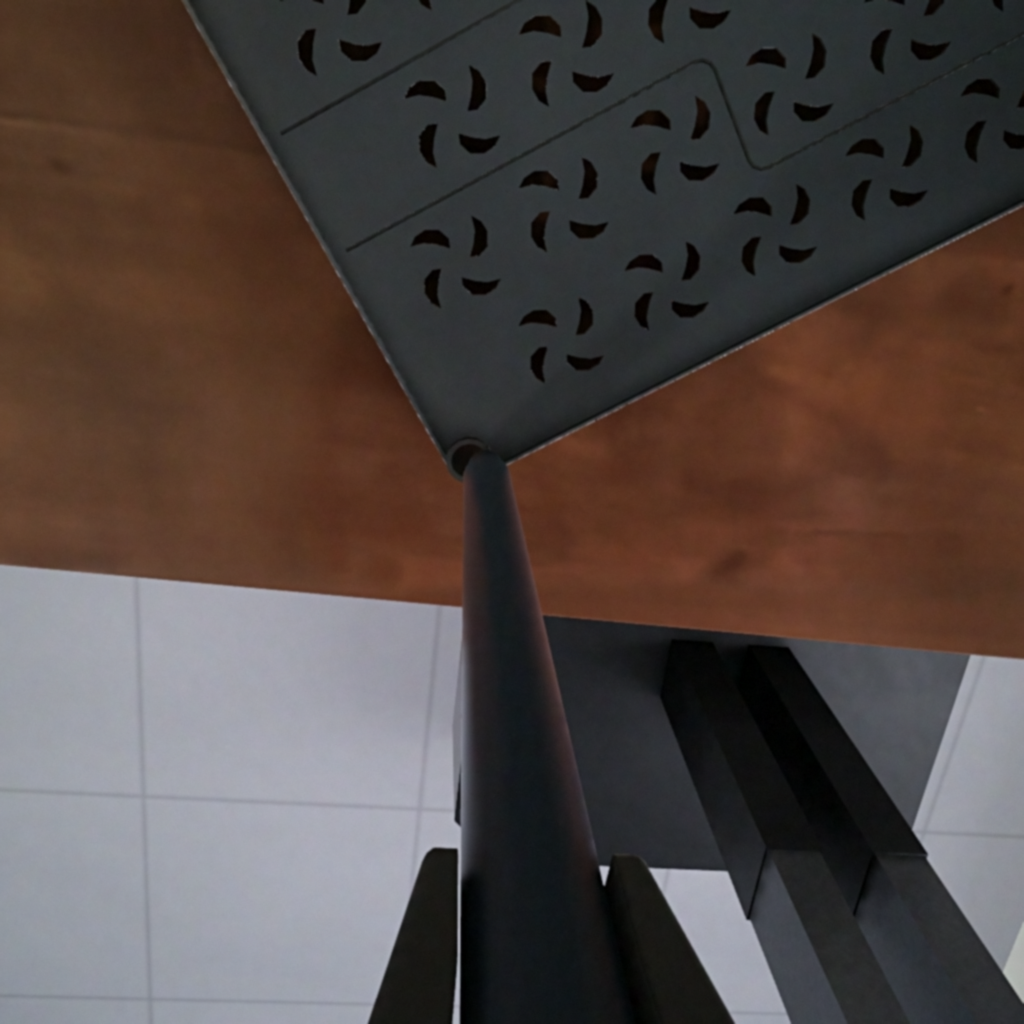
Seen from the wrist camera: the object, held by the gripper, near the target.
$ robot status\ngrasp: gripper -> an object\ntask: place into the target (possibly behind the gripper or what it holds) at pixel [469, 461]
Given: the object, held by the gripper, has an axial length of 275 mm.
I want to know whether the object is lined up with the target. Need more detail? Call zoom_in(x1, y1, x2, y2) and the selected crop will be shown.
zoom_in(410, 410, 530, 530)
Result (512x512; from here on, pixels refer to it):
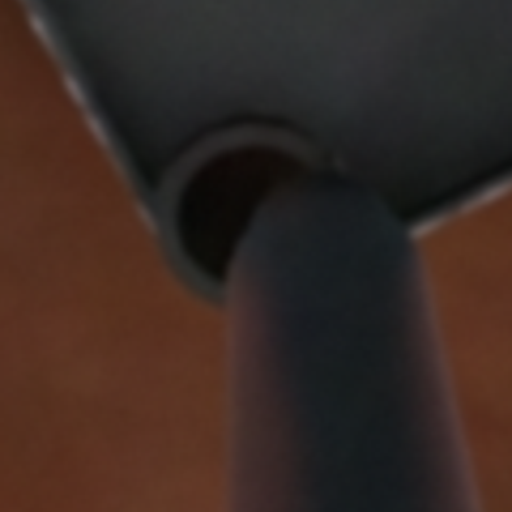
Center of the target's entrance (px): (253, 218)
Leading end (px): (322, 245)
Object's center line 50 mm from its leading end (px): (337, 384)
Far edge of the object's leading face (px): (331, 319)
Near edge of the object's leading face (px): (314, 171)
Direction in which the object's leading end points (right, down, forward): [-0.05, -0.24, 0.97]
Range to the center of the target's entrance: 33.7 cm
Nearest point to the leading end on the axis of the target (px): (254, 225)
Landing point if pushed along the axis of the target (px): (321, 238)
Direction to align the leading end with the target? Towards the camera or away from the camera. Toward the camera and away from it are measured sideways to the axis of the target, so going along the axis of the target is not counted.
Towards
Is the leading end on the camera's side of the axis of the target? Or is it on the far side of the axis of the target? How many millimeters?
Far side, 2 mm
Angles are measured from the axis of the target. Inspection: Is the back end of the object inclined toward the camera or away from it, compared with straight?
The back end is inclined 8° toward the camera.
